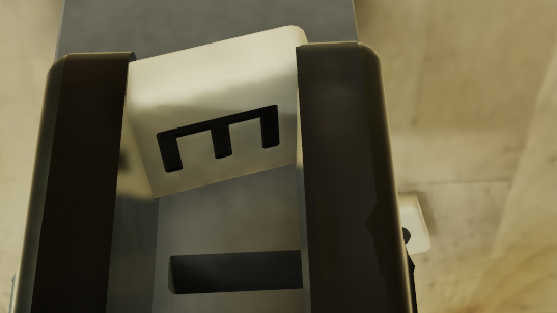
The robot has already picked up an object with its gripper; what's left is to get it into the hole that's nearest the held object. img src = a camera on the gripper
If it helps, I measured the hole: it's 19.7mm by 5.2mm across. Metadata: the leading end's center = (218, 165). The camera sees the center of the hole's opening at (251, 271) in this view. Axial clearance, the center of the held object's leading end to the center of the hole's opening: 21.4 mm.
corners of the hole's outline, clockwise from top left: (168, 255), (332, 248), (336, 287), (167, 295)
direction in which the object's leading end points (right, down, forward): [0.03, 0.56, 0.83]
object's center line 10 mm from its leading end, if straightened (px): (213, 102)
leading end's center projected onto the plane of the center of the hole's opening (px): (228, 271)

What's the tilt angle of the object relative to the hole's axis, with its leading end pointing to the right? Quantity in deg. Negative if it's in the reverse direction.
1

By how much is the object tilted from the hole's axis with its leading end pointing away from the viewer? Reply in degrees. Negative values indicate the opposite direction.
9

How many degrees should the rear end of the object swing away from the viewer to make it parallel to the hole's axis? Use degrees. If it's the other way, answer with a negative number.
9

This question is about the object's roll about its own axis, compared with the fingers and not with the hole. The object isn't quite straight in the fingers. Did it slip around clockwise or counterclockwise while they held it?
It slipped around counterclockwise, 13 degrees.

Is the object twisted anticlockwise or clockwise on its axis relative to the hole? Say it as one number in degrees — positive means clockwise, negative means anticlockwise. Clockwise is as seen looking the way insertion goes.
-12
